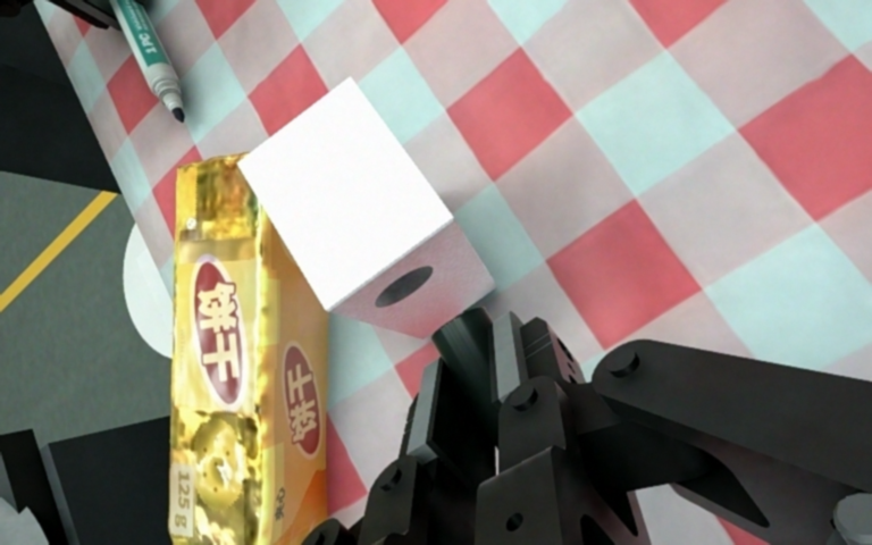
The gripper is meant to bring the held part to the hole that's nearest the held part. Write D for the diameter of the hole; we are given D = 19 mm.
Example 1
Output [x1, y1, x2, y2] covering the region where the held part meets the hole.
[360, 170, 620, 430]
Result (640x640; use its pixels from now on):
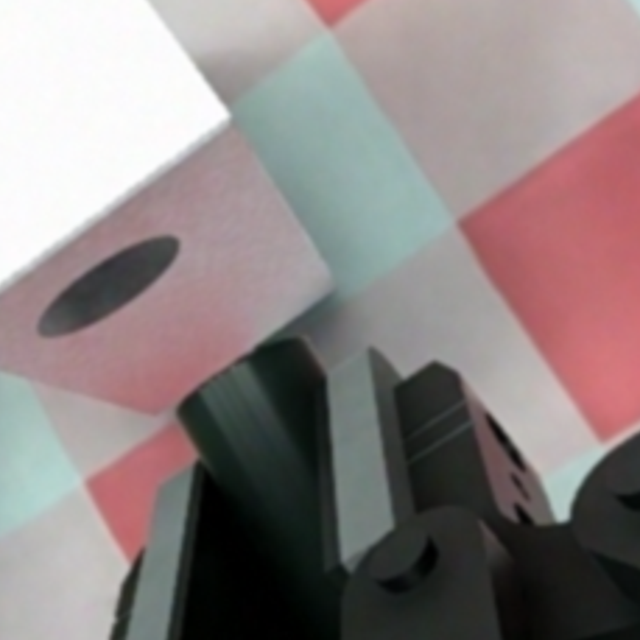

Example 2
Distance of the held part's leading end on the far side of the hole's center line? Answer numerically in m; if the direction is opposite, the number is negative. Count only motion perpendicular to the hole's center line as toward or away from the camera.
-0.006

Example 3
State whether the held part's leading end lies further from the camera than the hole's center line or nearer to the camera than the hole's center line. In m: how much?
0.006 m nearer

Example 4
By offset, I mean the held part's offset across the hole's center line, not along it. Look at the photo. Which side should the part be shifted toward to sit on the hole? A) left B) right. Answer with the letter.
A

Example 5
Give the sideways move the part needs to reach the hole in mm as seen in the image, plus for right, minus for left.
-6 mm

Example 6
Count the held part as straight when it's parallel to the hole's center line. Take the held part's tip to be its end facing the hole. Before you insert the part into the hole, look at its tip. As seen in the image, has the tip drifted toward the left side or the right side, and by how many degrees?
The right side, 4 degrees
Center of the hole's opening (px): (109, 287)
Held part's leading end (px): (239, 374)
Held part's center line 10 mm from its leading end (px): (288, 456)
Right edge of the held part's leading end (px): (305, 335)
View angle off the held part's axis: 80°
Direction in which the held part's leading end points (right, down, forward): [-0.50, -0.82, 0.27]
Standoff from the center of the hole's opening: 0.018 m
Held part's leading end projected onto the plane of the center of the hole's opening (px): (148, 242)
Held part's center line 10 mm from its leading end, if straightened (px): (293, 453)
